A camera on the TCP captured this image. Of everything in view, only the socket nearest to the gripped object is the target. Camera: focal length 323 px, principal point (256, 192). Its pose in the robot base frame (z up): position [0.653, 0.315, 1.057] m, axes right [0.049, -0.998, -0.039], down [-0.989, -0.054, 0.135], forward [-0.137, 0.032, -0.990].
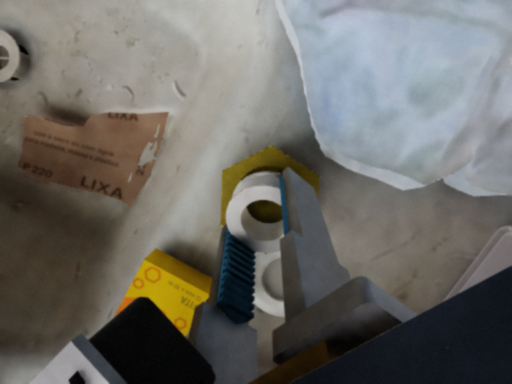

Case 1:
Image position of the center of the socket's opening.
(269, 201)

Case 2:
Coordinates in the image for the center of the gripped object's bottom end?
(267, 204)

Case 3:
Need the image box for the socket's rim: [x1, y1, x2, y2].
[234, 165, 304, 235]

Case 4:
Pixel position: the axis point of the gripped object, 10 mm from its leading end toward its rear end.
(265, 214)

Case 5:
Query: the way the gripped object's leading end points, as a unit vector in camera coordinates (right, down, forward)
[0.13, -0.45, 0.88]

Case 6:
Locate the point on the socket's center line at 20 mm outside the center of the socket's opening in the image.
(269, 208)

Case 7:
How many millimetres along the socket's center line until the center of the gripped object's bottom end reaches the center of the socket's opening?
Hard to tell from nearly end-on: roughly 0 to 19 mm. A look from the side would help.

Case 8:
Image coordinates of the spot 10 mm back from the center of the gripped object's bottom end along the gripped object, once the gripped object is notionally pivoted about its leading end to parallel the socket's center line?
(267, 208)

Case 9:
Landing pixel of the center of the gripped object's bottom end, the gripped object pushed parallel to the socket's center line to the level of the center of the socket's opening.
(267, 201)

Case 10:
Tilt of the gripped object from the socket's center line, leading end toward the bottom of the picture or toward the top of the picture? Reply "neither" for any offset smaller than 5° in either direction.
up

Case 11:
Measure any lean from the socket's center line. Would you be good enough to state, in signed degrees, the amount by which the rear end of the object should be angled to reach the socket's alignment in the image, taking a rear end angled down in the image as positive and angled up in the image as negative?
-19°

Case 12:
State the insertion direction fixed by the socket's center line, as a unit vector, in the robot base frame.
[0.00, 0.00, -1.00]

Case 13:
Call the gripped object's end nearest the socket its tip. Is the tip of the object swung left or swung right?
It's swung right.

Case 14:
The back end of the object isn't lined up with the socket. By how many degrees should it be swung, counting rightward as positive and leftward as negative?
+5°

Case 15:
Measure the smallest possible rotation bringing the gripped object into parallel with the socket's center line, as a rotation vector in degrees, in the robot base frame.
[4, 20, 0]
